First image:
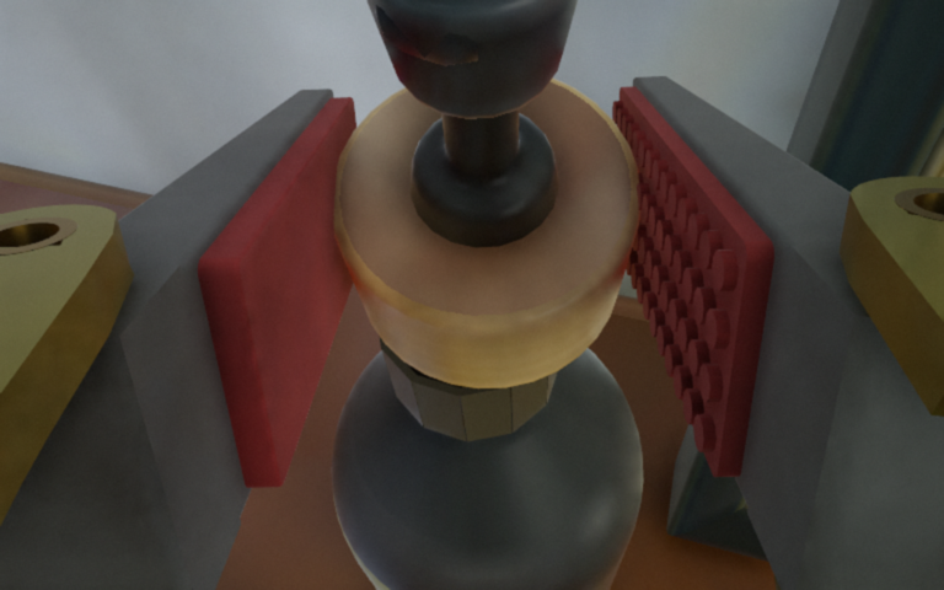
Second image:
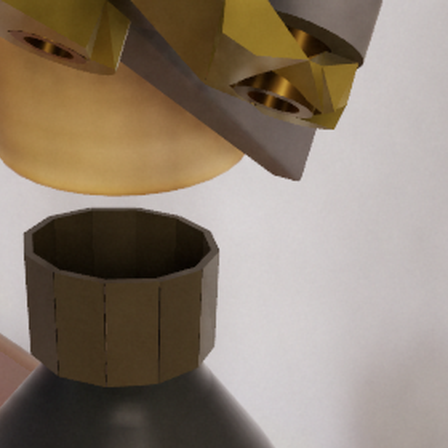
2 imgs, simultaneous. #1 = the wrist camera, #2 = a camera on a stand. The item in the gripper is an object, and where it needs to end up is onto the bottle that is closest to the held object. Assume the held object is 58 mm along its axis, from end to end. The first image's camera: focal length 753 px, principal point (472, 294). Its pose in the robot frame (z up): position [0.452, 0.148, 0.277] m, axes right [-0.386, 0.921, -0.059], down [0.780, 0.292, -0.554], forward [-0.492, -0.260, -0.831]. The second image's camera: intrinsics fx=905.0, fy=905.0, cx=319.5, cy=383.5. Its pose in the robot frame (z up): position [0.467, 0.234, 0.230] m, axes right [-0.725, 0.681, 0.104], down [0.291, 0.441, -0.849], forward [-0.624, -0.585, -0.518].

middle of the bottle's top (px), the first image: (467, 310)
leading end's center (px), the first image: (488, 268)
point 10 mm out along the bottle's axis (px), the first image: (463, 276)
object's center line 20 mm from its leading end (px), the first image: (484, 192)
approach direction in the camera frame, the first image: [0.06, 0.55, 0.83]
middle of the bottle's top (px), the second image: (121, 241)
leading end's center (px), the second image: (125, 140)
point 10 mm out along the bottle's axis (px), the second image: (121, 183)
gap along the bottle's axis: 19 mm
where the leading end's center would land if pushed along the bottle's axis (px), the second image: (126, 257)
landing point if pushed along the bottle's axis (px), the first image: (493, 334)
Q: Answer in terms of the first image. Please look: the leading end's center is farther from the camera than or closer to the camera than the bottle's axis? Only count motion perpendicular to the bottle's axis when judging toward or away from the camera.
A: closer
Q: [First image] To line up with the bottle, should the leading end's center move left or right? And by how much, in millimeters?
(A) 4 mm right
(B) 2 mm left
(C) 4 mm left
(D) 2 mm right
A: C
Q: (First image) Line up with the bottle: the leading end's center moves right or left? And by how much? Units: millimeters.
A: 4 mm left
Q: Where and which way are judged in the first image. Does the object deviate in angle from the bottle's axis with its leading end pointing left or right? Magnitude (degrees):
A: 0°
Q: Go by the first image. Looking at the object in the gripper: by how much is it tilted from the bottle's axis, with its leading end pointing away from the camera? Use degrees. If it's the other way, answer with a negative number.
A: 8
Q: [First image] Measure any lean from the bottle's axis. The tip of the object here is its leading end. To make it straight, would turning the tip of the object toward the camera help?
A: Yes
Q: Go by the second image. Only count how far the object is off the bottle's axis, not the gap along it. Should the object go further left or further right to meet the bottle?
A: left
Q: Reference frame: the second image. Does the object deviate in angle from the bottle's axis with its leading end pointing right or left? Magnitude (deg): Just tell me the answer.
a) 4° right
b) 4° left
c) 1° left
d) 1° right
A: a
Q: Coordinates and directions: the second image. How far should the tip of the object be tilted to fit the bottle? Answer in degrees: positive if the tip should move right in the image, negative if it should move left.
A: -4°
